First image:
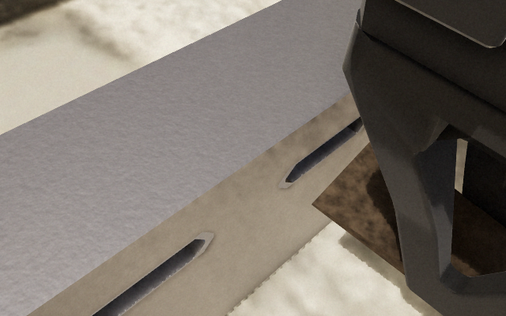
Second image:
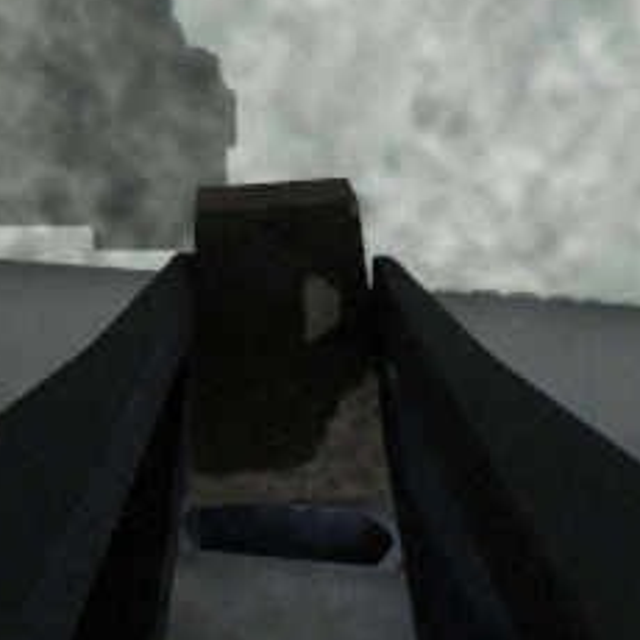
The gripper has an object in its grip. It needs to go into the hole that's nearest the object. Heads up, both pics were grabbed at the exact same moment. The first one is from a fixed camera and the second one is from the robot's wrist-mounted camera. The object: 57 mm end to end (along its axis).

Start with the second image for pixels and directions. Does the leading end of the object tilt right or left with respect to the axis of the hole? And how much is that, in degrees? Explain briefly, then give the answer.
Leading end at x=291, y=498
50 mm back along its center line: x=279, y=230
If it were straight, that would be at x=312, y=267
The difference has a component of 37.3 px left
At about 6.79 px/mm, that's 37.3 / 6.79 = 5.5 mm
Its rear end leans asin(5.5 / 50) = 6° that way, so its leading end points right
=> Right, 6°
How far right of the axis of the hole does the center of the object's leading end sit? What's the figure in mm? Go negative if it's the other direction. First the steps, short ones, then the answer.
Leading end at x=291, y=498, hole at x=286, y=531
Gap along the axis ≈ 7.6 mm
Pushed straight in, it lands at x=289, y=527
Its miss has a component of 1.9 px right
Scale that way ≈ 5.89 px/mm
Offset = 1.9 / 5.89 = 0.3 mm
=> 0.3
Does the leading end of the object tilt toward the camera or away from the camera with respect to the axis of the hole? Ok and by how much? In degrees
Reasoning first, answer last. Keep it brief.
Leading end at x=291, y=498
50 mm back along its center line: x=279, y=230
If it were straight, that would be at x=312, y=267
The difference has a component of 35.8 px away from the camera
At about 4.67 px/mm, that's 35.8 / 4.67 = 7.7 mm
Its rear end leans asin(7.7 / 50) = 9° that way, so its leading end points toward the camera
=> Toward, 9°
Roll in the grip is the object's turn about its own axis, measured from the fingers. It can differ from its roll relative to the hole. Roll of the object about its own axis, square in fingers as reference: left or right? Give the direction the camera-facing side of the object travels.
Right
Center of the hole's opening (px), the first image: x=328, y=148
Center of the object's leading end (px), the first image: x=347, y=165
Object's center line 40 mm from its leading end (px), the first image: x=466, y=260
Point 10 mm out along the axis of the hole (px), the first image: x=355, y=167
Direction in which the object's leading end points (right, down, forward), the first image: [-0.74, -0.62, 0.26]
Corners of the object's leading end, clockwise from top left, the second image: x=192, y=501, x=389, y=489, x=391, y=496, x=192, y=508
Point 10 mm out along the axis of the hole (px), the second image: x=290, y=493
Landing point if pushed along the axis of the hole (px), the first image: x=326, y=150
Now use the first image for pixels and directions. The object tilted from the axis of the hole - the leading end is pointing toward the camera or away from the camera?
Toward
